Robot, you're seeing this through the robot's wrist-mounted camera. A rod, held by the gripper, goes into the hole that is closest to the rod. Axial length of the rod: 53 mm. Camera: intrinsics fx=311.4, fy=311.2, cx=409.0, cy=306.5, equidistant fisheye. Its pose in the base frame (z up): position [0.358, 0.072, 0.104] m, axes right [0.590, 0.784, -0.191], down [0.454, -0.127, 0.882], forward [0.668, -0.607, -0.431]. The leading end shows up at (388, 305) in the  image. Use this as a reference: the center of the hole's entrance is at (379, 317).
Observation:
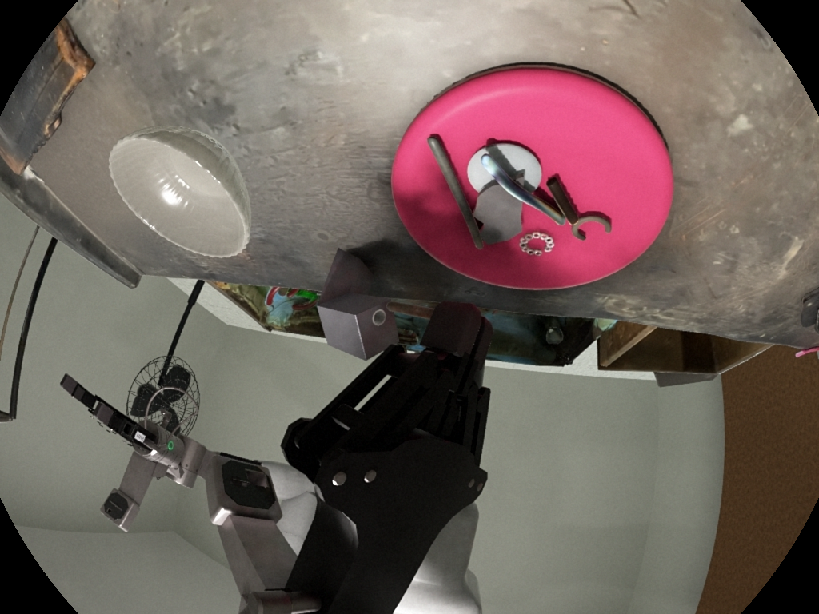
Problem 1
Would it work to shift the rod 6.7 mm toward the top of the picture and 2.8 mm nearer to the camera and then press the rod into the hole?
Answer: Not yet. That move goes the wrong way. Move the rod 6.7 mm toward the bottom of the picture and 2.8 mm nearer to the camera. Then slide it straight in.
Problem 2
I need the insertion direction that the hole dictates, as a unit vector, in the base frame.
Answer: [0.00, -0.96, -0.27]
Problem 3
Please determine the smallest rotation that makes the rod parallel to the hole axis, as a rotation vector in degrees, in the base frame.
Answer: [0, 0, 0]
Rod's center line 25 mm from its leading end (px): (425, 312)
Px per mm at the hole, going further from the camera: 1.5
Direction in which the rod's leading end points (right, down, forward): [-0.70, -0.12, 0.70]
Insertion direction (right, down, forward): [-0.70, -0.12, 0.70]
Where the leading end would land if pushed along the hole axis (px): (385, 305)
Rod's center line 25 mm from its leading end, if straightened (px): (425, 312)
